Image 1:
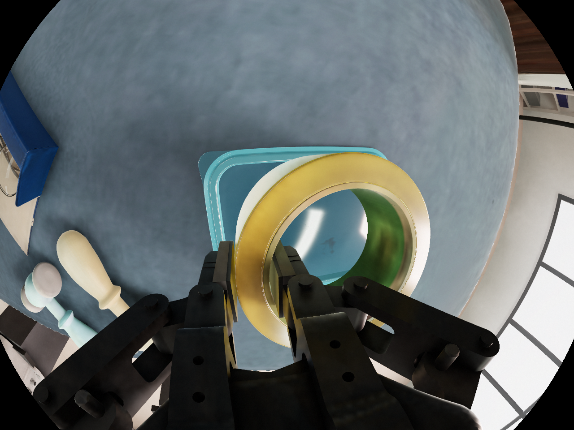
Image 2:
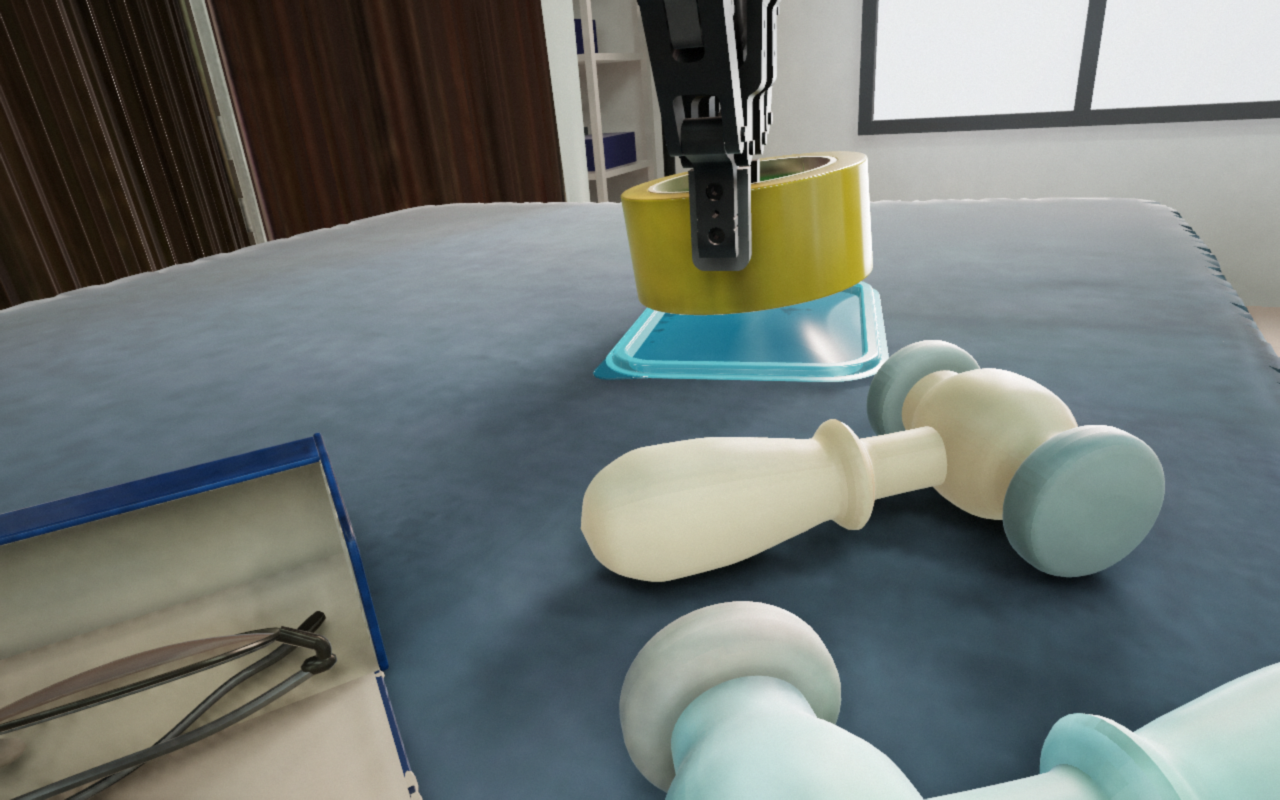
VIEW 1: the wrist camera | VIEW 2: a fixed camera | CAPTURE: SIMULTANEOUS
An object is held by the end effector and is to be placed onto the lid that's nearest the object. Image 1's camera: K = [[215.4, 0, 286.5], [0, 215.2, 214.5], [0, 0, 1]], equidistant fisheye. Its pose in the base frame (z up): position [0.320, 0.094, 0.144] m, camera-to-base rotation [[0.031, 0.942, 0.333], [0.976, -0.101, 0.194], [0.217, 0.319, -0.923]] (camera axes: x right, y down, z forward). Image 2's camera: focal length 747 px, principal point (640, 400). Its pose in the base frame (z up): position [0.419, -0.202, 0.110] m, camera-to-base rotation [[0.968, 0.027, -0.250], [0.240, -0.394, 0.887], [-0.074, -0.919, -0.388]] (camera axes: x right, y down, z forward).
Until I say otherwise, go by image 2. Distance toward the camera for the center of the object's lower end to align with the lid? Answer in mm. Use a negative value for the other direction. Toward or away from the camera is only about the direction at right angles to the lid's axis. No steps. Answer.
-1.2
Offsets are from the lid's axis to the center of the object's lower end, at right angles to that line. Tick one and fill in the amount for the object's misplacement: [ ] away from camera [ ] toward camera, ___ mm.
Toward camera, 1.2 mm
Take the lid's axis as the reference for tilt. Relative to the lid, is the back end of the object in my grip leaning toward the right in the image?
No
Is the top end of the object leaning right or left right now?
Left
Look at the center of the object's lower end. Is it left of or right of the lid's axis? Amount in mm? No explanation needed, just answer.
left, 0.6 mm
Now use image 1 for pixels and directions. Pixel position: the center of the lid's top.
(311, 228)
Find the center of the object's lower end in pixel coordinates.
(317, 238)
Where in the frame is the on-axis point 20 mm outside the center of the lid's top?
(321, 240)
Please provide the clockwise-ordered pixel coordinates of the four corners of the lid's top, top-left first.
(204, 158), (393, 152), (378, 272), (227, 300)
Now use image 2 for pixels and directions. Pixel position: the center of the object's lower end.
(752, 279)
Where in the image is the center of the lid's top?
(754, 314)
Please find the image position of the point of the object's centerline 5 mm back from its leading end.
(750, 269)
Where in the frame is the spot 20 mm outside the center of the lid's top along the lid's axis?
(753, 272)
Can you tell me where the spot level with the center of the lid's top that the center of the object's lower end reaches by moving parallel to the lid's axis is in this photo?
(752, 315)
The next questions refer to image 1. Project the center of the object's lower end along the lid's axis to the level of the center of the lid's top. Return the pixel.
(309, 228)
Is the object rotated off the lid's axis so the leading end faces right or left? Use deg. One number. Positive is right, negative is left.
+1
